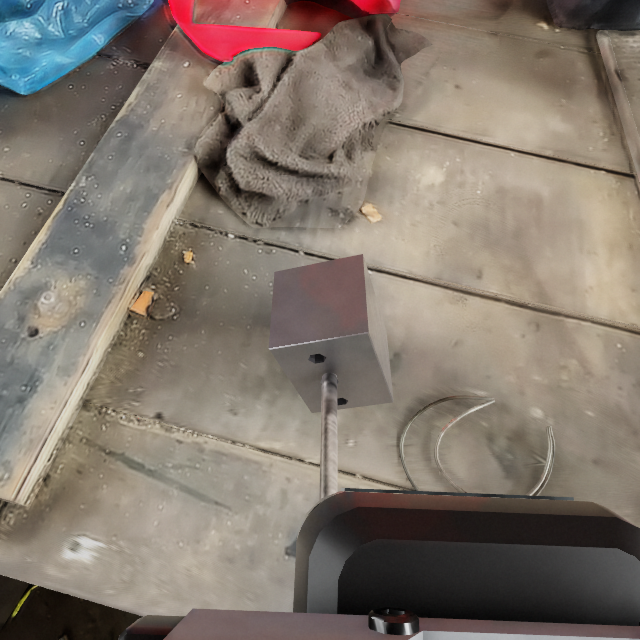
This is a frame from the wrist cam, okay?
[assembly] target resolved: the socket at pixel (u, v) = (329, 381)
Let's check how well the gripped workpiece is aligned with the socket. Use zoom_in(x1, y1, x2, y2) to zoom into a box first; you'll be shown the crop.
zoom_in(270, 340, 370, 440)
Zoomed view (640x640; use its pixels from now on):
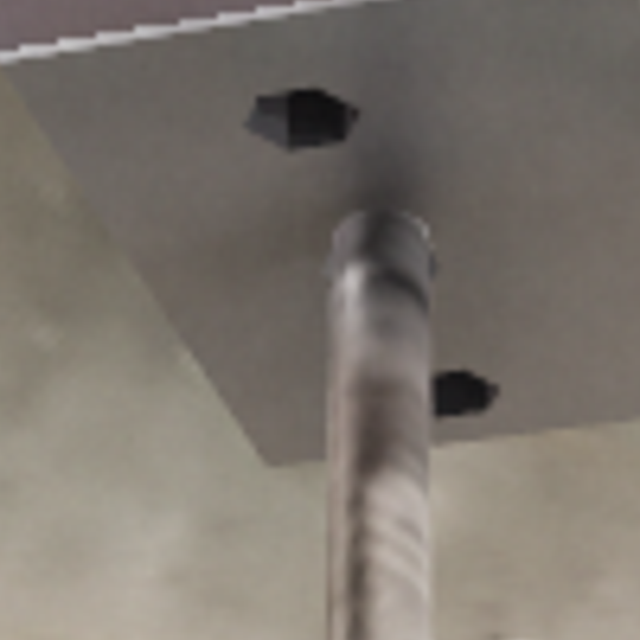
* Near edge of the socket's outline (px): (380, 237)
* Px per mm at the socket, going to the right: 13.8
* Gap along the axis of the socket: 0.21 cm
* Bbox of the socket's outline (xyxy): [323, 237, 438, 294]
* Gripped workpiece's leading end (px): (381, 237)
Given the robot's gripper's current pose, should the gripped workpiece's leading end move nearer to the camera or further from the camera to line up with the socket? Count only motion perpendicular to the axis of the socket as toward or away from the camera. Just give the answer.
Further
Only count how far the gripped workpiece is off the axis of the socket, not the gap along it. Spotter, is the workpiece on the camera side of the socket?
Yes
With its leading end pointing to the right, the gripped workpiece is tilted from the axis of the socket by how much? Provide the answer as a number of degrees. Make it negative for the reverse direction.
1
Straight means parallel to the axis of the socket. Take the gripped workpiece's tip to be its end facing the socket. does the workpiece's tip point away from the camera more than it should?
yes
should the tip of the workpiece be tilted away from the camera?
no
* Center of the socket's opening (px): (380, 266)
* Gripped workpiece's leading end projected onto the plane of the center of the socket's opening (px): (381, 212)
